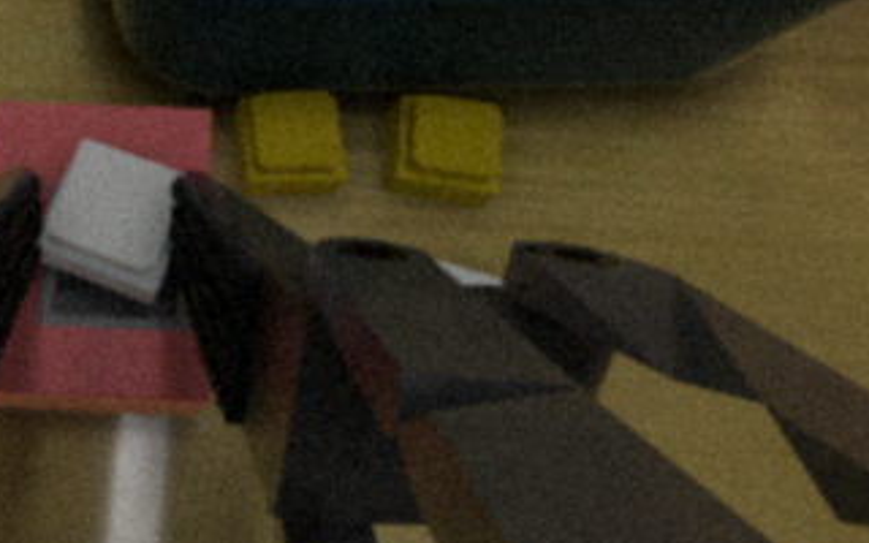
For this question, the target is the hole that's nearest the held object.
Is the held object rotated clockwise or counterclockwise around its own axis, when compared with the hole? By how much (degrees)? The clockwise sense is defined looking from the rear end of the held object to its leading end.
Clockwise, 20°
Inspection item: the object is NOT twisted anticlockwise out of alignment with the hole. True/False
True
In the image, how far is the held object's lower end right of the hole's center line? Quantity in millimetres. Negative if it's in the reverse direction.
-0.6
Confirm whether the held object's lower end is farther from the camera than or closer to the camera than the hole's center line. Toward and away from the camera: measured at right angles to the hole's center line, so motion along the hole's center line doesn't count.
Farther
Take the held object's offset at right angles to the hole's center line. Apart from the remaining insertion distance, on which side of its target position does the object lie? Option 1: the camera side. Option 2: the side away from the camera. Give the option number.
2
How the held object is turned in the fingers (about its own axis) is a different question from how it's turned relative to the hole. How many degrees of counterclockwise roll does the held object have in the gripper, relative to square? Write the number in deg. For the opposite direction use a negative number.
-22
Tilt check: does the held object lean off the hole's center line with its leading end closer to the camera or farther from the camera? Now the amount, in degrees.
0°
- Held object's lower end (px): (116, 229)
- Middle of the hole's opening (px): (119, 255)
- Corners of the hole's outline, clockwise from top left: (60, 196), (183, 201), (181, 319), (50, 313)
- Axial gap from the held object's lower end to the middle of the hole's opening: 1.7 mm
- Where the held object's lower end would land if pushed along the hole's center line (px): (116, 232)
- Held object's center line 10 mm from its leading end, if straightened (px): (116, 211)
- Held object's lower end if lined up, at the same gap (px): (119, 253)
